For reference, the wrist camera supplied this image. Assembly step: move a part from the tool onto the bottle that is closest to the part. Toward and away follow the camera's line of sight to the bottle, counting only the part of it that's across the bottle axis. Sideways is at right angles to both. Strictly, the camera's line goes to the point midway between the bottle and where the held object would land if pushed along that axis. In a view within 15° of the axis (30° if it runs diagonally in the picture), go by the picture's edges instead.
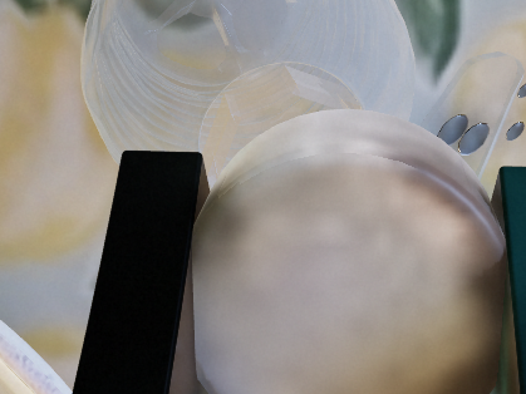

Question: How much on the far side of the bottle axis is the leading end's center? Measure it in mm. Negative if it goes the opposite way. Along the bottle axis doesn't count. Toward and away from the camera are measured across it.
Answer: -3
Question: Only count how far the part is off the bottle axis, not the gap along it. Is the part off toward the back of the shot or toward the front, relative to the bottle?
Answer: Toward the front
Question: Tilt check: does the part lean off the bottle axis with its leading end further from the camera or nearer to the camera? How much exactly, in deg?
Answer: further, 7°
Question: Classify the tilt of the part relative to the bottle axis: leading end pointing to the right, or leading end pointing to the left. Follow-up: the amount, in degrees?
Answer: right, 11°
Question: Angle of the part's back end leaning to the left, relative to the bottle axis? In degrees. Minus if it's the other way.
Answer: 11
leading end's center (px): (349,249)
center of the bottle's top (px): (298,171)
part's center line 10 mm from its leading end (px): (347,296)
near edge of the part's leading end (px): (288,115)
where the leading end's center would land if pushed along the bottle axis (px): (298,148)
